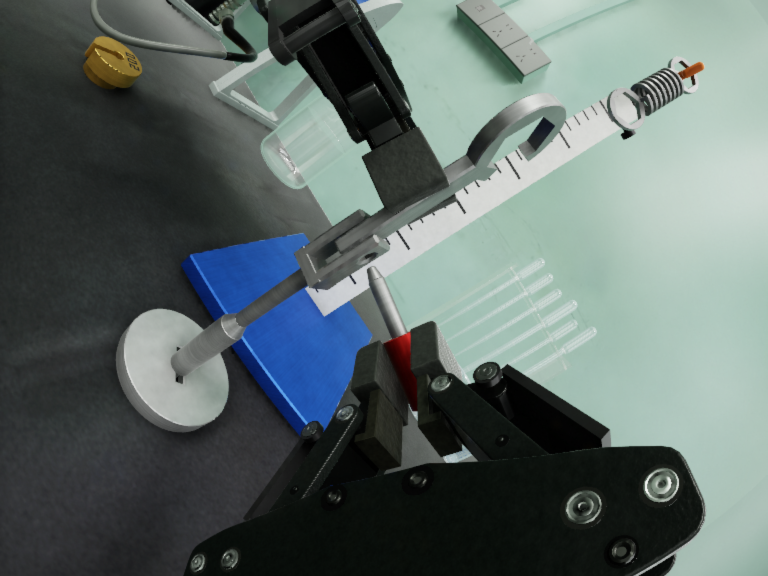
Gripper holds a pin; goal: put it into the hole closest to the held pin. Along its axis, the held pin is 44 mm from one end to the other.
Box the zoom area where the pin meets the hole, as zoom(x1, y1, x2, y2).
zoom(310, 230, 470, 390)
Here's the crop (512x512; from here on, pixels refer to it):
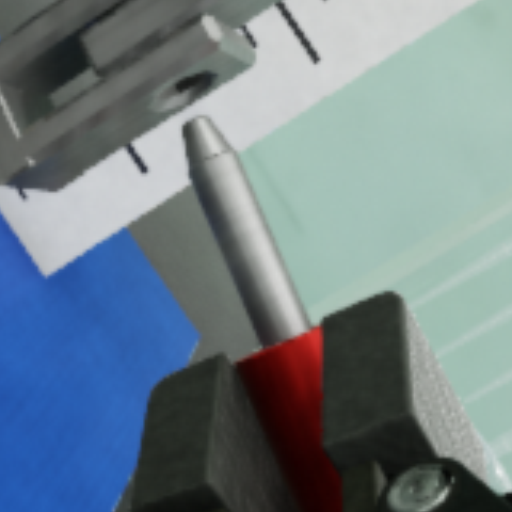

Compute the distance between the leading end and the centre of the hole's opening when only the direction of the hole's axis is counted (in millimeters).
3.8 mm

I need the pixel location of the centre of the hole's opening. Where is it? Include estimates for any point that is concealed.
x=182, y=90

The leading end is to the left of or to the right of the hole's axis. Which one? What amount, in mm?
left, 0.3 mm

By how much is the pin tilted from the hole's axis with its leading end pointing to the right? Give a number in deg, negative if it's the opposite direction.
4

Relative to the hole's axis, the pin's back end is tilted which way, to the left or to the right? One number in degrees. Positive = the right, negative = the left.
-4

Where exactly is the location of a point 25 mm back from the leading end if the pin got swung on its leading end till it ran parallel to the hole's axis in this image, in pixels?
x=321, y=363

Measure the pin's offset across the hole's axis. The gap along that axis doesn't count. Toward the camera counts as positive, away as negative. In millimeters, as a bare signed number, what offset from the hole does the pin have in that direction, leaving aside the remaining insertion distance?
2.5

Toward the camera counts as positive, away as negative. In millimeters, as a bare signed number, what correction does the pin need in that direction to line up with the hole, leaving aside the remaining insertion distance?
-2.5

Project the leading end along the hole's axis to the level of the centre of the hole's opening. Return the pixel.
x=175, y=85
